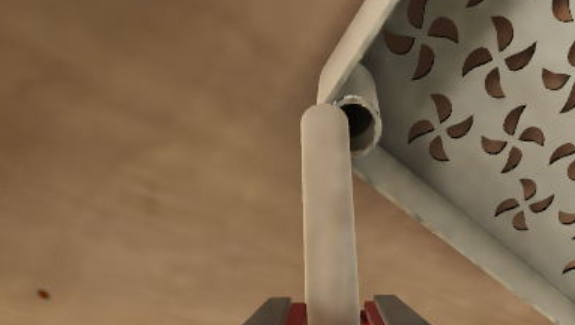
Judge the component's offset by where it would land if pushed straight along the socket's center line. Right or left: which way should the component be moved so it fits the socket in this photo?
right
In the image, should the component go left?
No
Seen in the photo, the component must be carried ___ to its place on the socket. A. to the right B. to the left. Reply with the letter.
A
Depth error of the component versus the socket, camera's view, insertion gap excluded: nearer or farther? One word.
nearer
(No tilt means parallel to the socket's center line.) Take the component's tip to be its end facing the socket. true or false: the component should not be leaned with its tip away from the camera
false
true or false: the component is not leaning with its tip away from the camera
true
